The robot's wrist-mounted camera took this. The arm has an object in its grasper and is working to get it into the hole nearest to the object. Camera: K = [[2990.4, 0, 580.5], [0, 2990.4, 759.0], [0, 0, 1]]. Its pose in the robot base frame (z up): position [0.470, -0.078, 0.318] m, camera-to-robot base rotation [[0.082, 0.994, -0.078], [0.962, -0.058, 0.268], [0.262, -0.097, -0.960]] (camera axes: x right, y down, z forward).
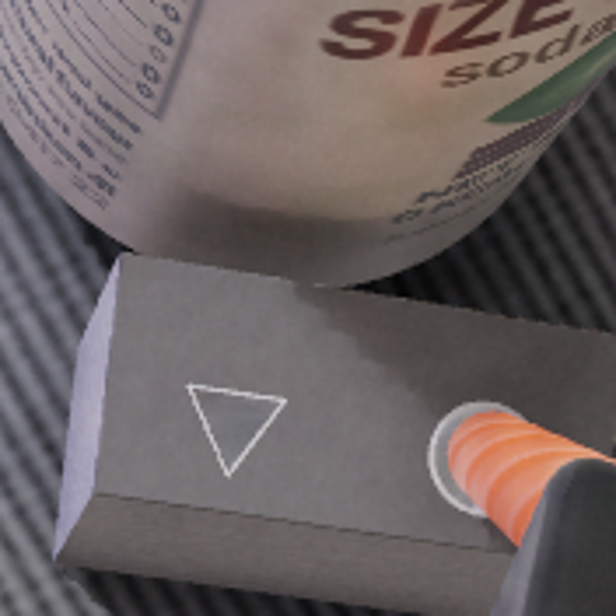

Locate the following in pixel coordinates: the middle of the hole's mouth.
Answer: (486, 459)
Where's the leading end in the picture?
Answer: (492, 456)
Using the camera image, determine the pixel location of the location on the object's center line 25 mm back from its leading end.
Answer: (510, 468)
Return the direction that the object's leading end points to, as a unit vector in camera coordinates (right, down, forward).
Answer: [-0.09, -0.14, 0.99]
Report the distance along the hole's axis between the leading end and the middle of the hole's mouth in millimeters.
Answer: 2 mm
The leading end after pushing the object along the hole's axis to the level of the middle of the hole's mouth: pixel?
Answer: (487, 460)
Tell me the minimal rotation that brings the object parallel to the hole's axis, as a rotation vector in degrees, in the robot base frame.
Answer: [-11, -13, 0]
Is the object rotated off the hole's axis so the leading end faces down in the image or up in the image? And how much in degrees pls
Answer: 14 degrees up
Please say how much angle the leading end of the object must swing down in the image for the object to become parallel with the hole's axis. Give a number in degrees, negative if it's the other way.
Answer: 14
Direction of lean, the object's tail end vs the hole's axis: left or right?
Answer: left
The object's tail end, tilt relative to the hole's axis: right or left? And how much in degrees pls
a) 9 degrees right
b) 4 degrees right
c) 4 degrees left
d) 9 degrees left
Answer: d
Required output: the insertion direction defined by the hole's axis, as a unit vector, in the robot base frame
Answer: [0.00, 0.00, -1.00]
